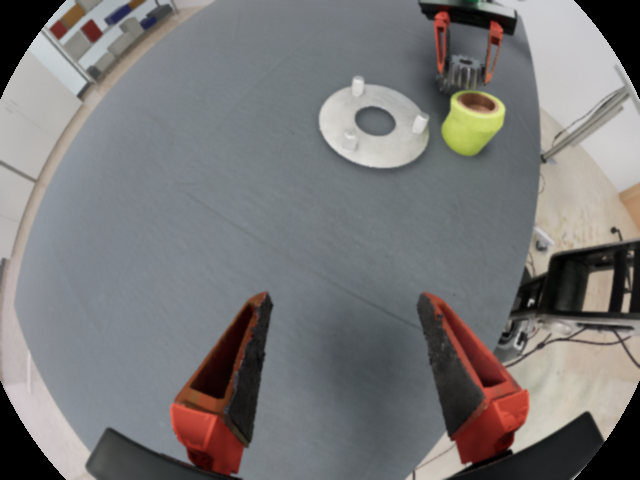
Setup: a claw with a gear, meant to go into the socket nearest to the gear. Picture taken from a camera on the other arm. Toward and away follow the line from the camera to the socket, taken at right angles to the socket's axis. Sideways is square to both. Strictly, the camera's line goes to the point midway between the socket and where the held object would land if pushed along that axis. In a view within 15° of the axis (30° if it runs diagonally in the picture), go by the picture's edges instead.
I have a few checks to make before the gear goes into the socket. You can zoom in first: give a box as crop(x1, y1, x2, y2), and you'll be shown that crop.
crop(400, 30, 510, 140)
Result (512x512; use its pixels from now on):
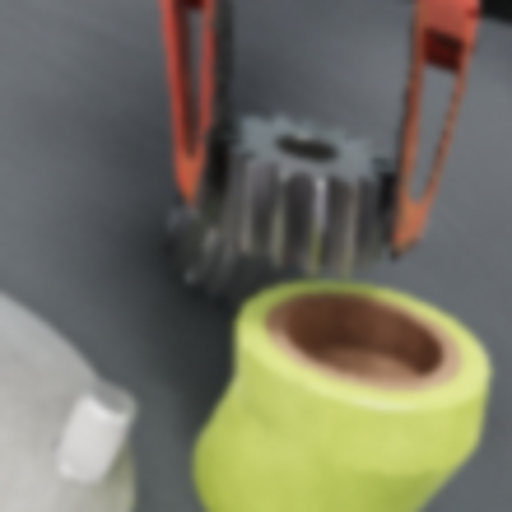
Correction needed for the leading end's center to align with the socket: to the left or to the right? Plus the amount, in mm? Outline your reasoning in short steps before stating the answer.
Leading end at (301, 236), socket at (363, 337)
Gap along the axis ≈ 23.9 mm
Pushed straight in, it lands at (299, 317)
Its miss has a component of 65.3 px to the left
Scale that way ≈ 3.79 px/mm
Offset = 65.3 / 3.79 = 17.2 mm
So: 17.2 mm right
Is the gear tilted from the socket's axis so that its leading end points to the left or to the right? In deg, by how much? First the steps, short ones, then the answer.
Leading end at (301, 236)
20 mm back along its center line: (305, 166)
If it were straight, that would be at (300, 164)
The difference has a component of 5.9 px to the right
At about 4.1 px/mm, that's 5.9 / 4.1 = 1.4 mm
Its rear end leans asin(1.4 / 20) = 4° that way, so its leading end points to the left
So: 4° left
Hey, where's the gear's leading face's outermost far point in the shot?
(303, 202)
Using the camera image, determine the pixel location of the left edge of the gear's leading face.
(218, 220)
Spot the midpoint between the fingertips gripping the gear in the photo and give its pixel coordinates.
(301, 220)
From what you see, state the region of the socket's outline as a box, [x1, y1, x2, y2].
[283, 300, 444, 380]
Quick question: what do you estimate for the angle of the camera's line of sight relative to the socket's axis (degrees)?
63
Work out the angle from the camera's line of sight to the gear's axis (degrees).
64
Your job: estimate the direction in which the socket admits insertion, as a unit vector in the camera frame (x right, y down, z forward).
[0.32, 0.50, 0.81]
